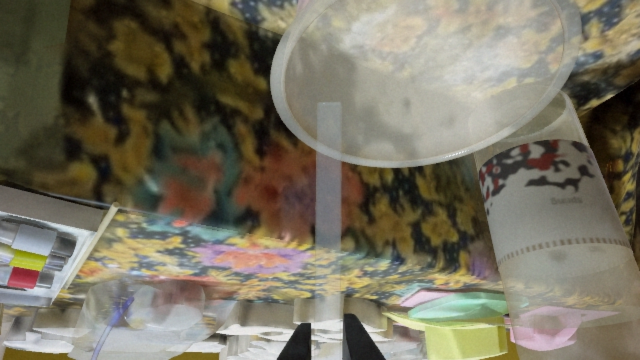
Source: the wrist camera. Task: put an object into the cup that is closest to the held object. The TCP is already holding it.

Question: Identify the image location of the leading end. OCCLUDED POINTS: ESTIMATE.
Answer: x=329, y=102
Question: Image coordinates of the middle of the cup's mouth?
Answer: x=416, y=92
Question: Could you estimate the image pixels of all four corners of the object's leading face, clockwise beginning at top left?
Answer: x=316, y=101, x=341, y=100, x=341, y=102, x=317, y=103
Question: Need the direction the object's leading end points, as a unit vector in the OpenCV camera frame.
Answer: [0.01, -0.99, 0.10]
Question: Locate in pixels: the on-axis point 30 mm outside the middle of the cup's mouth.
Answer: x=432, y=183
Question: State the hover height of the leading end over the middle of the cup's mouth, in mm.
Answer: 2.5 mm
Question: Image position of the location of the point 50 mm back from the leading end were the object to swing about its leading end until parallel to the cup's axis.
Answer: x=335, y=275
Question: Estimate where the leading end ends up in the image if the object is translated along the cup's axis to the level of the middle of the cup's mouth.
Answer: x=329, y=95
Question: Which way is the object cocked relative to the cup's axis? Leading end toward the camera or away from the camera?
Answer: Toward
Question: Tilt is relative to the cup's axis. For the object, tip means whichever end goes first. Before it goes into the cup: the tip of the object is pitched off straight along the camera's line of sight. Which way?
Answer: Toward the lens
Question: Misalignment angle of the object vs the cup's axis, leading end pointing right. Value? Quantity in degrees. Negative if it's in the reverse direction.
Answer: 5
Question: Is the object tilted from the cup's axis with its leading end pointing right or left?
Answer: Right
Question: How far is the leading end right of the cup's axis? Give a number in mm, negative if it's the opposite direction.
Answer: -24.6
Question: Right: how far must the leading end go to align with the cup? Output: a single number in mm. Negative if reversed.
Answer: 24.6
